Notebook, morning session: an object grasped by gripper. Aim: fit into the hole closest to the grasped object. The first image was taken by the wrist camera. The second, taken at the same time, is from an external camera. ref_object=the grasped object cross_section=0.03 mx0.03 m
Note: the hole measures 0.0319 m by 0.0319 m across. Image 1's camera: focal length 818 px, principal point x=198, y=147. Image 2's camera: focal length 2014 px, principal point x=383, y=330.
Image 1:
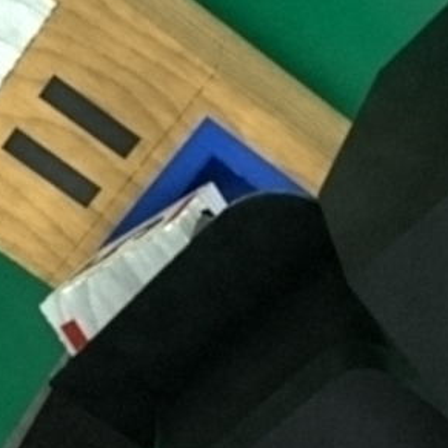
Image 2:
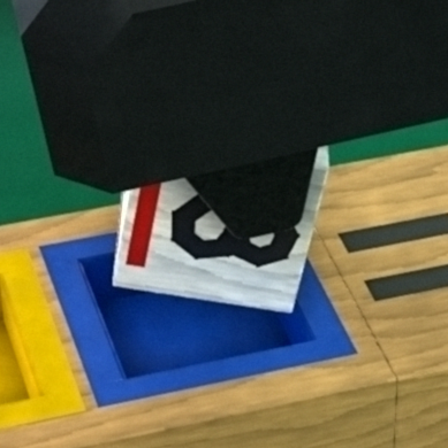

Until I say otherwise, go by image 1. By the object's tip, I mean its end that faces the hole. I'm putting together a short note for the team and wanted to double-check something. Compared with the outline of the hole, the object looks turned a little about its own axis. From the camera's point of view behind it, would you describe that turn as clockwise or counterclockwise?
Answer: Clockwise

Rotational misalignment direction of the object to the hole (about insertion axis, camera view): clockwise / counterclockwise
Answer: clockwise

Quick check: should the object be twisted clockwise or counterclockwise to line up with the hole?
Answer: counterclockwise

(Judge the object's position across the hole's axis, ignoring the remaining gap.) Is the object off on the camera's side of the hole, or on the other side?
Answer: the other side

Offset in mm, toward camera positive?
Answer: -3.4 mm

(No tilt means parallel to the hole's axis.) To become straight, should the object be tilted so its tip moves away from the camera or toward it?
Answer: It should be tilted so its tip moves toward the camera.

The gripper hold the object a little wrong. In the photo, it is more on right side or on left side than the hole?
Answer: Left side

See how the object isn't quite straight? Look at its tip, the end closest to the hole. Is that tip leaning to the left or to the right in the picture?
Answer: Right

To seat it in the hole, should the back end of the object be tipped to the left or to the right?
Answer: right
